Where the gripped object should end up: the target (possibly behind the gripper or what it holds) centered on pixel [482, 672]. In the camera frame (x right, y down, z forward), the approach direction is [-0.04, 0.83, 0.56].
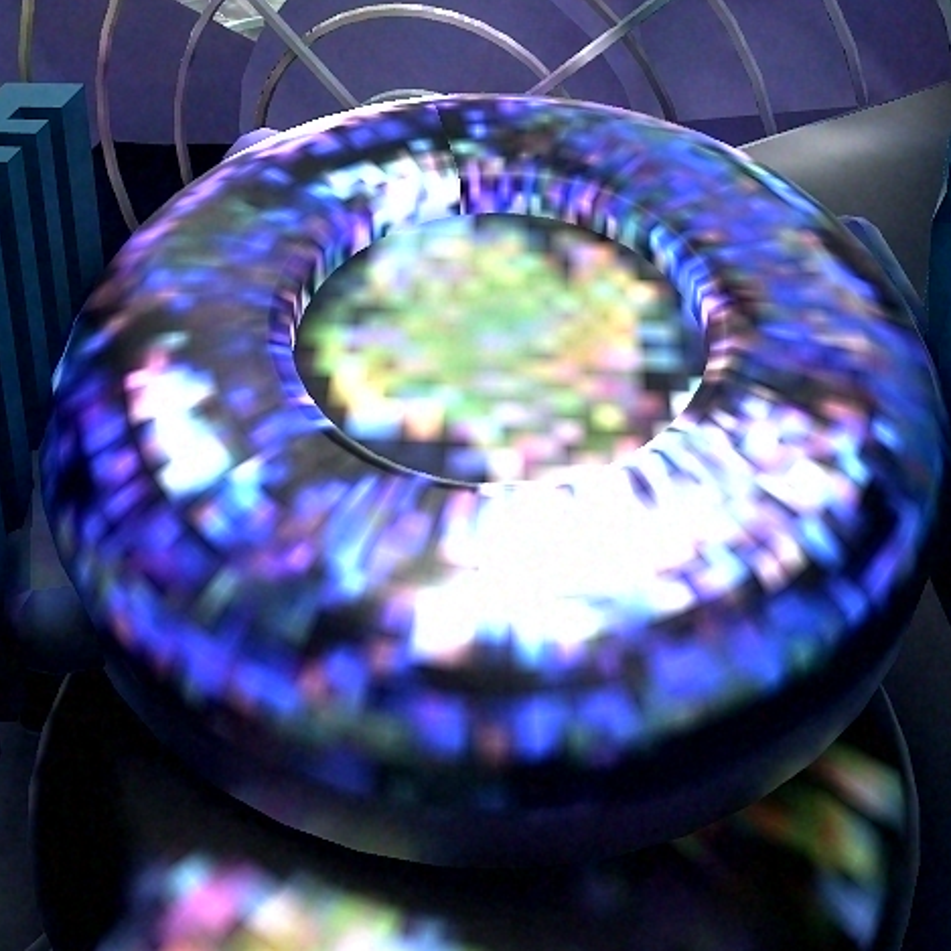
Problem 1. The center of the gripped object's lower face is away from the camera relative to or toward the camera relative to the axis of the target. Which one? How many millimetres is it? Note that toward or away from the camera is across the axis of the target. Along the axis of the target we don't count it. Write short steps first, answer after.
Leading end at (496, 471), target at (482, 672)
Gap along the axis ≈ 4.9 mm
Pushed straight on, it lands at (493, 538)
Its miss has a component of 133.8 px away from the camera
Scale that way ≈ 13.8 px/mm
Offset = 133.8 / 13.8 = 9.7 mm
Answer: away, 9.7 mm
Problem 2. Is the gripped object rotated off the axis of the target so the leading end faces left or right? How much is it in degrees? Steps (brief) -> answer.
Leading end at (496, 471)
10 mm back along its center line: (499, 341)
If it were straight, that would be at (503, 317)
The difference has a component of 2.5 px left
At about 20.24 px/mm, that's 2.5 / 20.24 = 0.1 mm
Its upper end leans asin(0.1 / 10) = 1° that way, so its leading end points right
Answer: right, 1°
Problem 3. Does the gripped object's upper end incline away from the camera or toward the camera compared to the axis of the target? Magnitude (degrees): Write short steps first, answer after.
Leading end at (496, 471)
10 mm back along its center line: (499, 341)
If it were straight, that would be at (503, 317)
The difference has a component of 21.4 px toward the camera
At about 11.57 px/mm, that's 21.4 / 11.57 = 1.8 mm
Its upper end leans asin(1.8 / 10) = 10° that way, so its leading end points away from the camera
Answer: toward, 10°
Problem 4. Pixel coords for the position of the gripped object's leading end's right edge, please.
(915, 486)
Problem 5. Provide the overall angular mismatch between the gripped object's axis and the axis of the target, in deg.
11°
